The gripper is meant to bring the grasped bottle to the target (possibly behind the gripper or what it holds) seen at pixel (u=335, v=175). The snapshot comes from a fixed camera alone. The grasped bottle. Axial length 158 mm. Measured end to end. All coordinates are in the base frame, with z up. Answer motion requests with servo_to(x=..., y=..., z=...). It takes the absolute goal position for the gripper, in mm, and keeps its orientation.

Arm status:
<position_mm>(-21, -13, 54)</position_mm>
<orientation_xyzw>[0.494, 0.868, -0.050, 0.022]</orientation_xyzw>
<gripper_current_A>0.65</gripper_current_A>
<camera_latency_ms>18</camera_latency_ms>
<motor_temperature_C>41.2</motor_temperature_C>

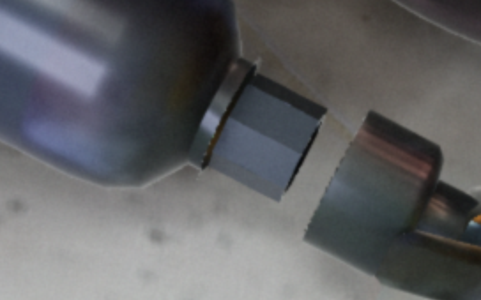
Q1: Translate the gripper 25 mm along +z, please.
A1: servo_to(x=-21, y=-13, z=79)
